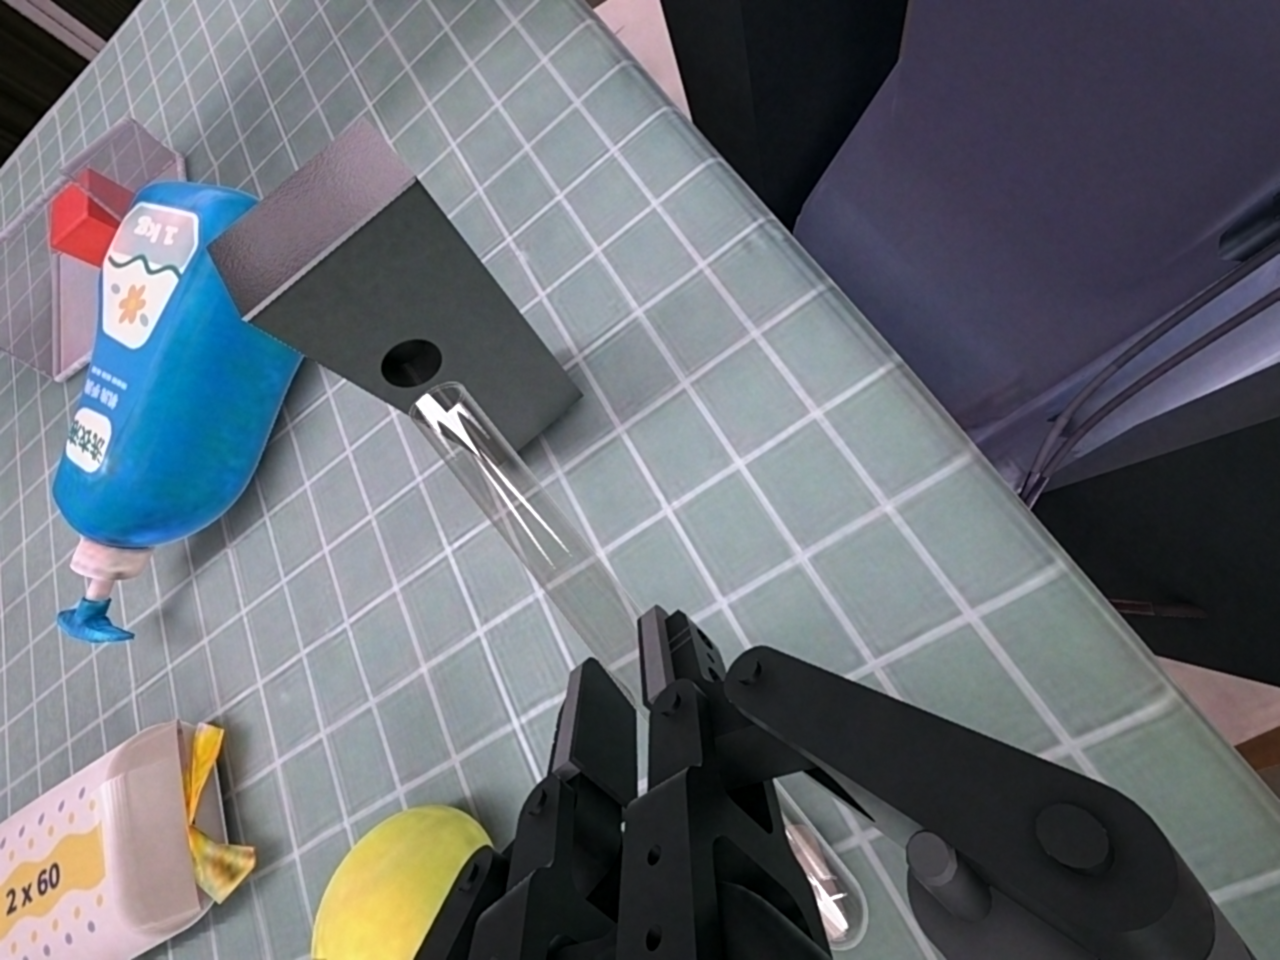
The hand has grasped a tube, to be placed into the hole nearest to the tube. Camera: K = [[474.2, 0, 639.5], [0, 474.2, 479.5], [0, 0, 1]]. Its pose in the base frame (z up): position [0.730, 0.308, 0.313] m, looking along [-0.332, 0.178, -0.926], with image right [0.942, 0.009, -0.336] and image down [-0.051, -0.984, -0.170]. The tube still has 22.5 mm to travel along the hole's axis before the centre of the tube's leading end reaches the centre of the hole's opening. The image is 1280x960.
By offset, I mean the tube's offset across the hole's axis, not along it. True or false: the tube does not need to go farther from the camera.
False
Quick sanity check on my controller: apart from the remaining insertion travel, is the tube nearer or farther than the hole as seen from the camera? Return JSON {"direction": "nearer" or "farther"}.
{"direction": "nearer"}
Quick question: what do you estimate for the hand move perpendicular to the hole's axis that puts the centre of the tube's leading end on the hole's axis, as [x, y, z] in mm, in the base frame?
[-0.8, -0.7, -3.3]
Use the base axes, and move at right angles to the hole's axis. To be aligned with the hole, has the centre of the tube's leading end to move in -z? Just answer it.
yes
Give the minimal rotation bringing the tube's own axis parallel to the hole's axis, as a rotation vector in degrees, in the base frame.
[-11, -9, 2]
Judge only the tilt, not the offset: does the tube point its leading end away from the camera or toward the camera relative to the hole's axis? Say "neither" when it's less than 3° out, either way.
toward
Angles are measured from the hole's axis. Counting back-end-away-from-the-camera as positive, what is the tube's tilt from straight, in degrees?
14 degrees
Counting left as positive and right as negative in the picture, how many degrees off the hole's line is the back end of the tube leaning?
-4°
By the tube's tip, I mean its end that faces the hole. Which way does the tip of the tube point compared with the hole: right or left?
Left
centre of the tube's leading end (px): (437,402)
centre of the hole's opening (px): (412,364)
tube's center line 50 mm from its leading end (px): (532,523)
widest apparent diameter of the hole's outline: 63 px
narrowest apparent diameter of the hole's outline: 46 px
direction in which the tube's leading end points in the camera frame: [-0.63, -0.77, 0.10]
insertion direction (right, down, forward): [-0.60, -0.72, 0.35]
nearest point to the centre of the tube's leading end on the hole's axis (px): (442,407)
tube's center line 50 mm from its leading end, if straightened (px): (516,519)
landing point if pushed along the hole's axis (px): (407,358)
